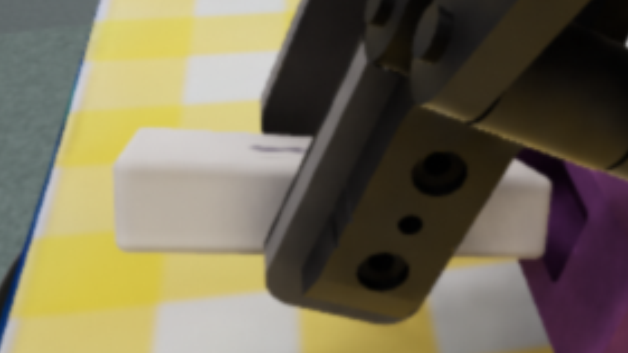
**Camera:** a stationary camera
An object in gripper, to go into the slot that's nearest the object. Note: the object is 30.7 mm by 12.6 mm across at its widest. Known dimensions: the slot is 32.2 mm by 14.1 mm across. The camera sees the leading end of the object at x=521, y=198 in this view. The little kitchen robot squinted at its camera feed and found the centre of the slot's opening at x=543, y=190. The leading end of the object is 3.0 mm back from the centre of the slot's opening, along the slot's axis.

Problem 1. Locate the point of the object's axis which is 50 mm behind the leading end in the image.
x=195, y=186

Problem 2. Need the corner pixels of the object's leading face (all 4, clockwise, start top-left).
x=499, y=145, x=555, y=178, x=546, y=261, x=493, y=214

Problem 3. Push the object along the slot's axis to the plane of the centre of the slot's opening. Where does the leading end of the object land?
x=537, y=201

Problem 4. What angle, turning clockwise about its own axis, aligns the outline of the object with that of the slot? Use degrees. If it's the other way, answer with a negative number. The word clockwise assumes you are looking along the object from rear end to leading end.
23

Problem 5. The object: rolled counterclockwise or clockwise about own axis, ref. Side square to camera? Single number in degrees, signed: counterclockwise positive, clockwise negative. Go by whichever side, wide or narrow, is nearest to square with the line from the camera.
-12

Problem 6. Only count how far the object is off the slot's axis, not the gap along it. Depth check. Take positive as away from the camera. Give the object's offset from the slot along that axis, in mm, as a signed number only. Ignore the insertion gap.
+1

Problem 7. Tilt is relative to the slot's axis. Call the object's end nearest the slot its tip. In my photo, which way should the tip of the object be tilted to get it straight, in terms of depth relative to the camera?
Away from the camera

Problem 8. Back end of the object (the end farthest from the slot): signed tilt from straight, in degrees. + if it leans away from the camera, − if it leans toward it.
6°

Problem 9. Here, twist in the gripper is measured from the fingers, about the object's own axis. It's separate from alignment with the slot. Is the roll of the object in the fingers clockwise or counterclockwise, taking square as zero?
Counterclockwise

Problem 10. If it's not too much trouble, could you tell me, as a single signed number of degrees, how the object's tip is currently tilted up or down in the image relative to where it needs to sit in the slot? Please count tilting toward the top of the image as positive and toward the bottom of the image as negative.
+7°
